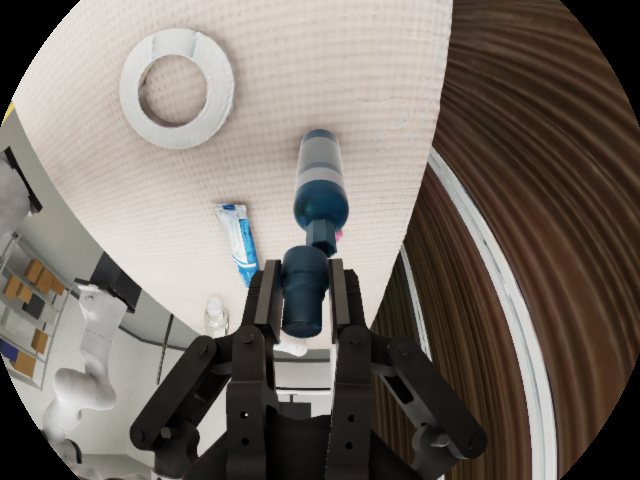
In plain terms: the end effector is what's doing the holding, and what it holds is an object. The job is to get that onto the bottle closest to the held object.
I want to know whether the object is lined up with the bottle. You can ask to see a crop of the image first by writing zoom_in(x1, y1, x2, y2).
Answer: zoom_in(200, 180, 370, 350)
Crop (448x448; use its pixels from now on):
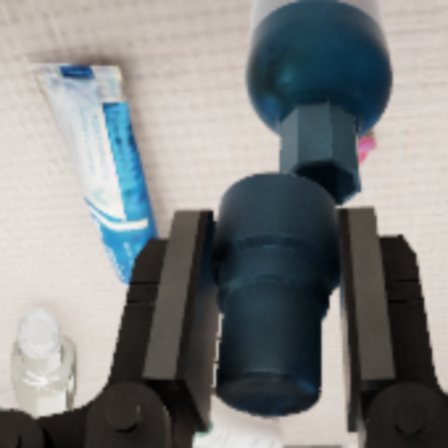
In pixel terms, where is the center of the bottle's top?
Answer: [321, 185]
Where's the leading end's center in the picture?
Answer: [278, 212]
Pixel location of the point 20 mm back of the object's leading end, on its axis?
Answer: [276, 292]
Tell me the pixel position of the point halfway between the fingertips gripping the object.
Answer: [276, 264]
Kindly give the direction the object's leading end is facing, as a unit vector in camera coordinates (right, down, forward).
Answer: [-0.02, -0.68, 0.74]
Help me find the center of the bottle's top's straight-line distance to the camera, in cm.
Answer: 13.8 cm
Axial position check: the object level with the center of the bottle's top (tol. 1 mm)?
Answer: No
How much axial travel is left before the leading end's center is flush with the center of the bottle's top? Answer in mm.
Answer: 11.7 mm
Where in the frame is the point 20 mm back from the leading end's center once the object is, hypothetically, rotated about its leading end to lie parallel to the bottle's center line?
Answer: [276, 299]
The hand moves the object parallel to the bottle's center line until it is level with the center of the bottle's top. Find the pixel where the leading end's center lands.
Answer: [280, 168]
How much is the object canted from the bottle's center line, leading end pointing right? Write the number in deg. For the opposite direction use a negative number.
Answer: 0
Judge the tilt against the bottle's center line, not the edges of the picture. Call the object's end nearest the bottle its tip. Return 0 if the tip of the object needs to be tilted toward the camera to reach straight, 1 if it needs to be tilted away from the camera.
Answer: 0
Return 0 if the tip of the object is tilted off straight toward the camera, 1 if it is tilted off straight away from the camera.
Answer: 1
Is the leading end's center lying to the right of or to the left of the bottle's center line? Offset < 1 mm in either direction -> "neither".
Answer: Left
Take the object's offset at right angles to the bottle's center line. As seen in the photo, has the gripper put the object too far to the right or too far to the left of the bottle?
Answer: It has put it too far to the left.
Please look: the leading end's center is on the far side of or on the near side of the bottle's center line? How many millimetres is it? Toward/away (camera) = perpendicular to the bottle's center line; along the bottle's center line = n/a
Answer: 6.1 mm to the near side
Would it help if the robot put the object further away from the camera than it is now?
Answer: Yes
